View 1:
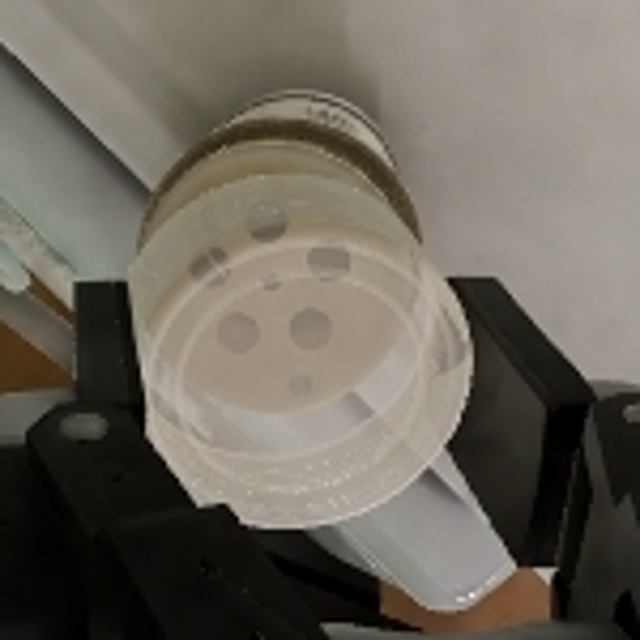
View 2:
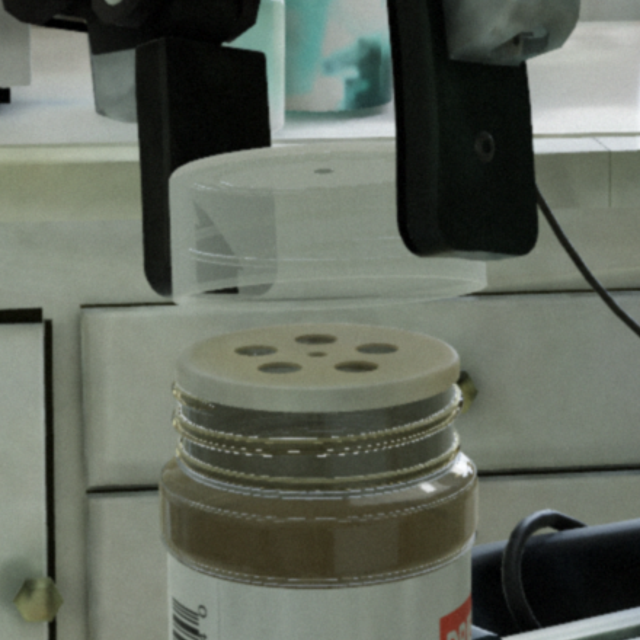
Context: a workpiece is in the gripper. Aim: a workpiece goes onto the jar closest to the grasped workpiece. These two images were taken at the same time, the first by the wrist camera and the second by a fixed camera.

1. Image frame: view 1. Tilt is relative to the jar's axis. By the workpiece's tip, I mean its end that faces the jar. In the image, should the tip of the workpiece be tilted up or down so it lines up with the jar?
down
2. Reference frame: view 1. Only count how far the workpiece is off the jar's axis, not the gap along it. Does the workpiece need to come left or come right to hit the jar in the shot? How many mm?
Left, 1 mm
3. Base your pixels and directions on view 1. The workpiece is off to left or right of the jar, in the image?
Right
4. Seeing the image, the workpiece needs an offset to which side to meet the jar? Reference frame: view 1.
The left
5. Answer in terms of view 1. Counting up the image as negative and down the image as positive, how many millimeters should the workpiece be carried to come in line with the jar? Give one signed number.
-4 mm
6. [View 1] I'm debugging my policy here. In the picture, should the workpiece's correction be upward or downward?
Upward
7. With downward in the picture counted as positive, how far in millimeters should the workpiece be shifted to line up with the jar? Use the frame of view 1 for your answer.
-4 mm
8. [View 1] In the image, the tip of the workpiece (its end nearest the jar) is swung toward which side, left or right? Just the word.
left
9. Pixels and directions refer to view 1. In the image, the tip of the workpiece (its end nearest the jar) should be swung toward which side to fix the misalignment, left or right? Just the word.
right
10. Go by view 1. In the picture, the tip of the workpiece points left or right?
left
